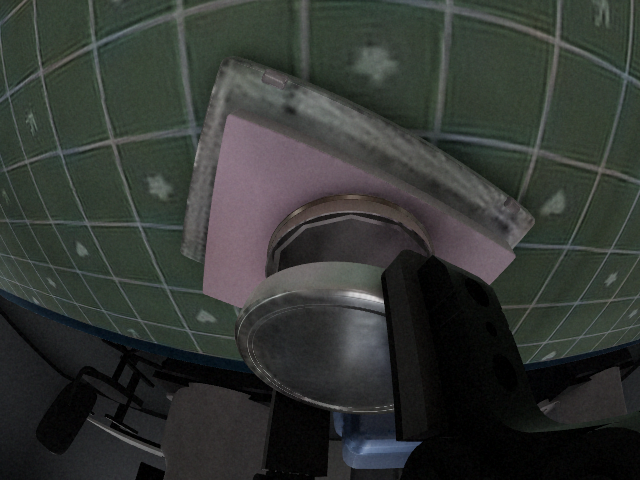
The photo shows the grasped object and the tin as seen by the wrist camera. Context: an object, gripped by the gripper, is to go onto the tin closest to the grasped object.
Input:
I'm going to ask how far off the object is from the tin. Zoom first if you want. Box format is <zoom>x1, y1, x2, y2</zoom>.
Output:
<zoom>170, 150, 480, 460</zoom>
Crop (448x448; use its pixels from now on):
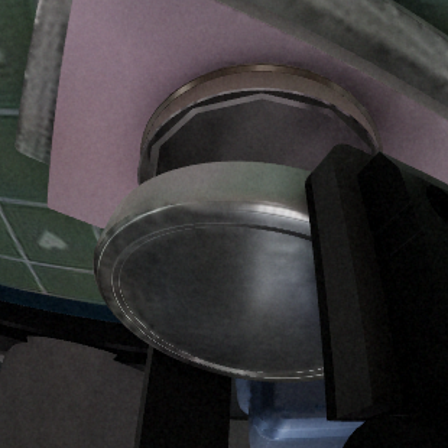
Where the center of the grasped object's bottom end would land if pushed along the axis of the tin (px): [259, 193]
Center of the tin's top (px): [260, 195]
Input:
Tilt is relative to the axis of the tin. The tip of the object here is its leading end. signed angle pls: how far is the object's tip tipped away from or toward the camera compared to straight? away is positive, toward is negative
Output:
+3°
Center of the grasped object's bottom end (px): [256, 284]
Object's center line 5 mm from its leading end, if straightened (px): [256, 305]
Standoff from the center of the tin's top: 27.1 mm
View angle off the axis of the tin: 46°
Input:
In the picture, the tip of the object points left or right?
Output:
right
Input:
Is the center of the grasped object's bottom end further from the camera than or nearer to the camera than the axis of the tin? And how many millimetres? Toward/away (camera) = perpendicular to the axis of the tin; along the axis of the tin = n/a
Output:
Nearer, 0.6 mm
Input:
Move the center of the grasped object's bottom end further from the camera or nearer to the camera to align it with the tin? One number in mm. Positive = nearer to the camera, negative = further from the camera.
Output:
-0.6
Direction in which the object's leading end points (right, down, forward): [0.21, -0.55, 0.81]
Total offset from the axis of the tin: 0.6 mm
